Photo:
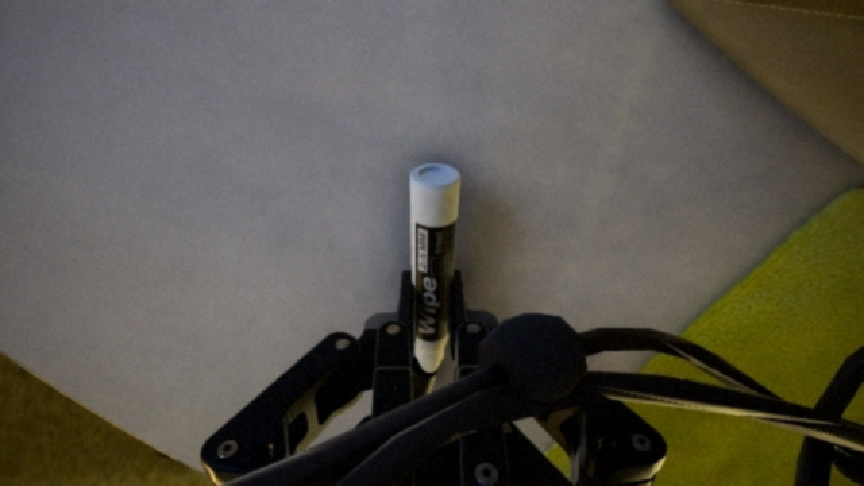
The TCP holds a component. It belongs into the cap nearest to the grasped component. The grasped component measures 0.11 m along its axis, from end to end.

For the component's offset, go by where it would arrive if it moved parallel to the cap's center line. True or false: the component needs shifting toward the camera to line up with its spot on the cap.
False
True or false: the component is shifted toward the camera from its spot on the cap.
True
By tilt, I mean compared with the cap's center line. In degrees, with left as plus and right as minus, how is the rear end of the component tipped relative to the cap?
+13°
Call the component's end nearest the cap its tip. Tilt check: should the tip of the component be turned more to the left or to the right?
left
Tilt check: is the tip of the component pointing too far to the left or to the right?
right
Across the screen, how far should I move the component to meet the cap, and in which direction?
3 mm to the left
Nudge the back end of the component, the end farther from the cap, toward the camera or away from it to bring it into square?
Away from it
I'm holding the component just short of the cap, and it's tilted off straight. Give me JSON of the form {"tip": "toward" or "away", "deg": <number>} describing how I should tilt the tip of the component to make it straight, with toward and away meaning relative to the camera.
{"tip": "toward", "deg": 10}
